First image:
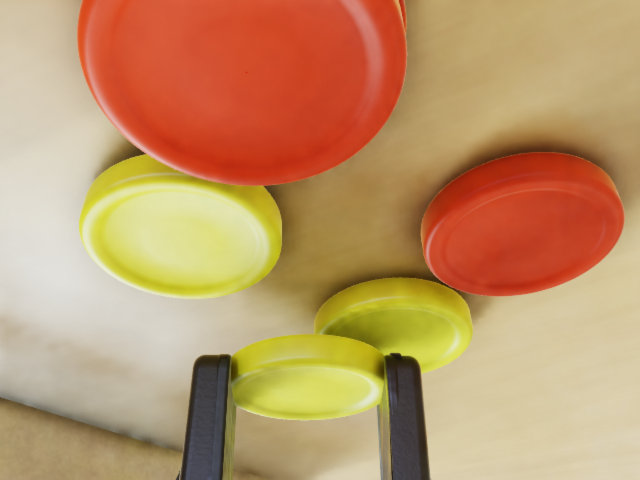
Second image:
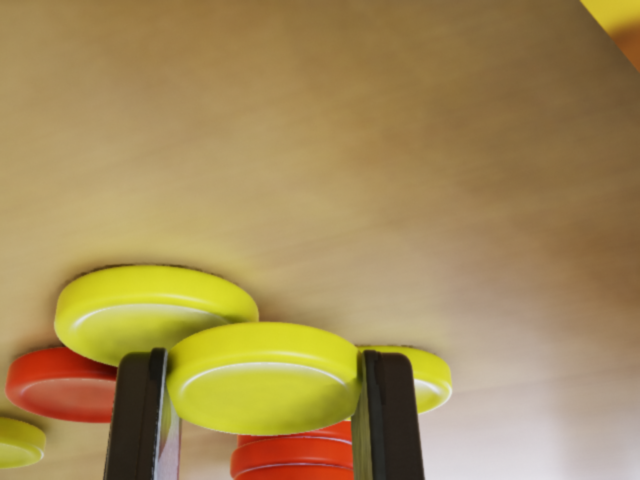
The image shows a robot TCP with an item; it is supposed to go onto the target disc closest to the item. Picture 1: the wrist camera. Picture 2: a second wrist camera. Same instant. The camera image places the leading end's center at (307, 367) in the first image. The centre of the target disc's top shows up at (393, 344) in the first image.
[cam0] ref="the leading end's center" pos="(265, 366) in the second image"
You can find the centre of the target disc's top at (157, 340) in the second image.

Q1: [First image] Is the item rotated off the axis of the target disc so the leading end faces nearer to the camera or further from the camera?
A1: nearer
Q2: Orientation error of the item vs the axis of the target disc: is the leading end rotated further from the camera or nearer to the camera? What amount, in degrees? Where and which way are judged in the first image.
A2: nearer, 5°
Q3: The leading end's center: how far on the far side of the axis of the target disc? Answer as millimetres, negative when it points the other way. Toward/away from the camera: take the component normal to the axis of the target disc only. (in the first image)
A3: -1.1
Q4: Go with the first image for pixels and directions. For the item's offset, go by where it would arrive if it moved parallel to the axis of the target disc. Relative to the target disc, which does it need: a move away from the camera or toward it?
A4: away
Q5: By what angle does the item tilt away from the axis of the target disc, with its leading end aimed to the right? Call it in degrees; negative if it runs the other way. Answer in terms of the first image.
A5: 0
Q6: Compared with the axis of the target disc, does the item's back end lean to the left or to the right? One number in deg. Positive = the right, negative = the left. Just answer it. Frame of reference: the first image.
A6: 0
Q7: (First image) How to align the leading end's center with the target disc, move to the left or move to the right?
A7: right
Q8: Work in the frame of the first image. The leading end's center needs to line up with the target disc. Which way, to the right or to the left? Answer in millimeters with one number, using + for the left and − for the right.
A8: -17.2
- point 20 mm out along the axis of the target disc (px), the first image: (403, 442)
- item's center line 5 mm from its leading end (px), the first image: (308, 391)
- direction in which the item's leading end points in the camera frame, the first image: [-0.02, -0.83, 0.55]
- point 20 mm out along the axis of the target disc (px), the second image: (146, 468)
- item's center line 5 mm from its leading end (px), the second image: (265, 396)
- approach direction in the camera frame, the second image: [-0.02, -0.87, 0.49]
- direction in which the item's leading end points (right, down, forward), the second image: [-0.02, -0.83, 0.56]
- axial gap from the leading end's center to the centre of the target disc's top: 4.7 mm
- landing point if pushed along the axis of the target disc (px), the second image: (266, 339)
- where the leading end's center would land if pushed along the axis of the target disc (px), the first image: (307, 345)
